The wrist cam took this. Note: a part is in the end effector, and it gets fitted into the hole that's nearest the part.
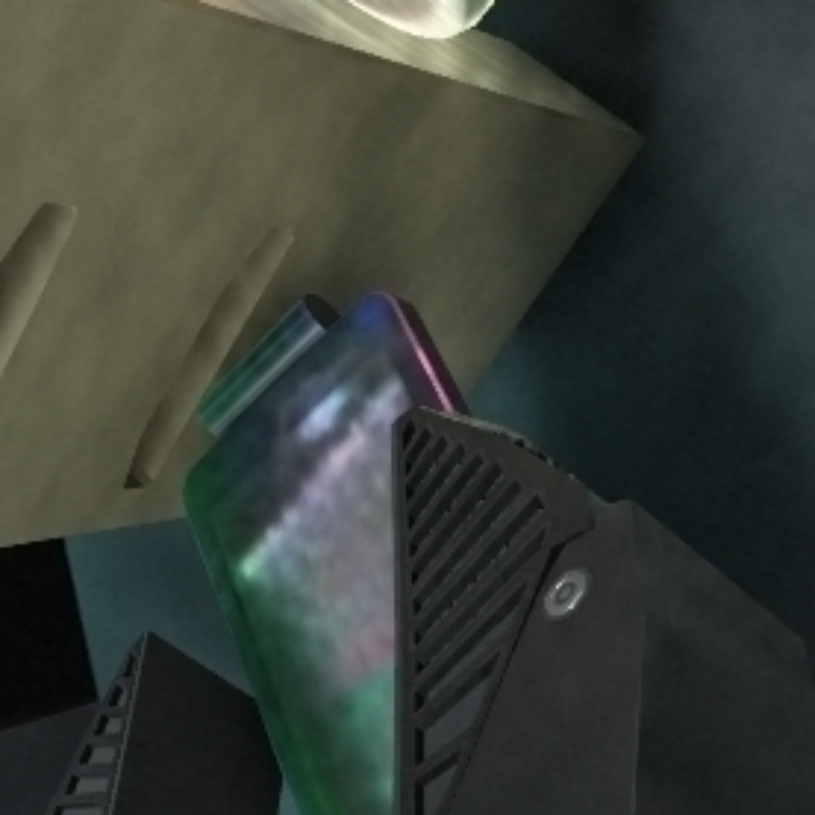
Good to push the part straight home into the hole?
Not yet. Swing the part's tail end 19 deg toward the top of the picture and 12 deg further from the camera, pivoting on its leading end. Shift the part 8.5 mm toward the bottom of the picture. Then guide it straight in.
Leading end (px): (261, 350)
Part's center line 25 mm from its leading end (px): (315, 472)
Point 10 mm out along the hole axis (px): (240, 404)
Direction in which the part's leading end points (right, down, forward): [-0.30, -0.80, 0.52]
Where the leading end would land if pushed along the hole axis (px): (237, 328)
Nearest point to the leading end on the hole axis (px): (224, 388)
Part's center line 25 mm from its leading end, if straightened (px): (369, 450)
